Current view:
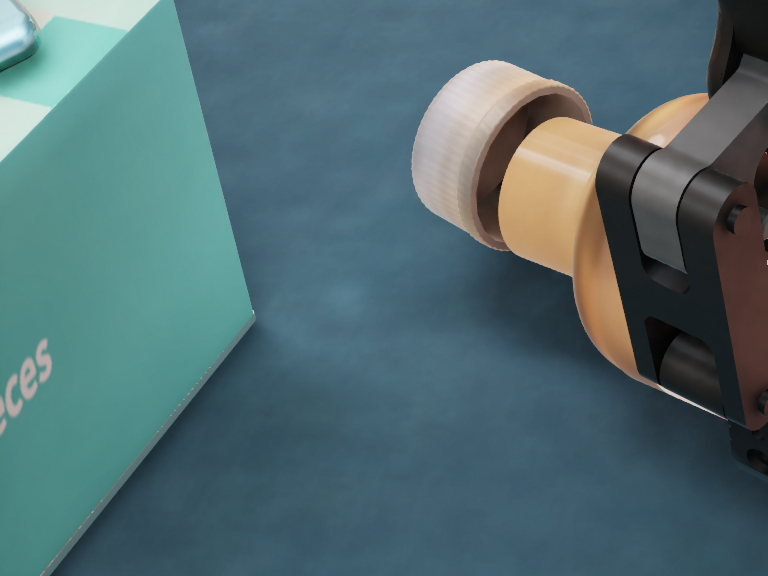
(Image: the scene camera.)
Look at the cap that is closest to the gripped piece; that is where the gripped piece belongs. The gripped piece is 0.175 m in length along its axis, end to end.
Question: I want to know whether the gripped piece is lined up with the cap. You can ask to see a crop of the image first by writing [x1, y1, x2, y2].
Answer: [400, 30, 680, 310]
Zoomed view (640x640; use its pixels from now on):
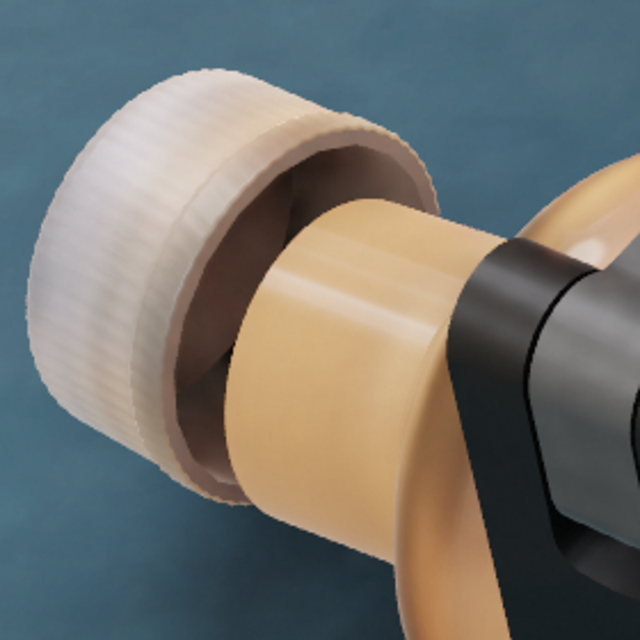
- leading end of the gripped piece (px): (336, 361)
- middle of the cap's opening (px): (303, 318)
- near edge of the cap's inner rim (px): (203, 267)
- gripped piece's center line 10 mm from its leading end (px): (412, 389)
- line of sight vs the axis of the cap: 53.7°
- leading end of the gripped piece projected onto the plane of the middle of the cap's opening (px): (307, 347)
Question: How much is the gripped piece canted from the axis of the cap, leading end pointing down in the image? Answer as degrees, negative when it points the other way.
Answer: 5.8
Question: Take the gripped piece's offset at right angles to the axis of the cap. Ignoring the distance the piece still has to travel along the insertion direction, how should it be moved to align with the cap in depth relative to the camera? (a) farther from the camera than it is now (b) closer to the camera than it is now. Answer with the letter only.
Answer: b
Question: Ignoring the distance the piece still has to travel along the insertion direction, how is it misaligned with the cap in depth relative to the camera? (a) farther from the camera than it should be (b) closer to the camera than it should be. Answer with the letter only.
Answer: a
